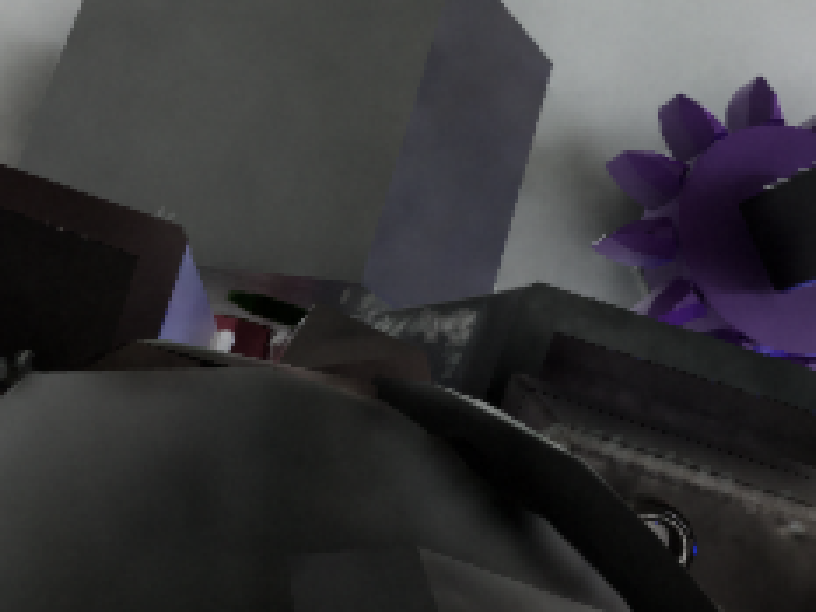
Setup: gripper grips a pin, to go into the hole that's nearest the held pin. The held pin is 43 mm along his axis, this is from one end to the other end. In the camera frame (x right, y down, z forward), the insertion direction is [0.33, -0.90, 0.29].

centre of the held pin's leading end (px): (249,326)
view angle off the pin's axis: 80.8 deg
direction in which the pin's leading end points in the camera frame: [0.31, -0.92, 0.24]
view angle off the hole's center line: 77.1 deg
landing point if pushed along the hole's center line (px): (253,314)
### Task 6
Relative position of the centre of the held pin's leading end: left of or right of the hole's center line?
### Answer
left
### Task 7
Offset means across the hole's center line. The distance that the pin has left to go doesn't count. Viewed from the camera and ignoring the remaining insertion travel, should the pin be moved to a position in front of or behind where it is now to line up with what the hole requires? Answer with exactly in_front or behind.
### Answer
in_front
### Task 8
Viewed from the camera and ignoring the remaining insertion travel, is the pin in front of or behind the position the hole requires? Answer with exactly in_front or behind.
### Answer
behind
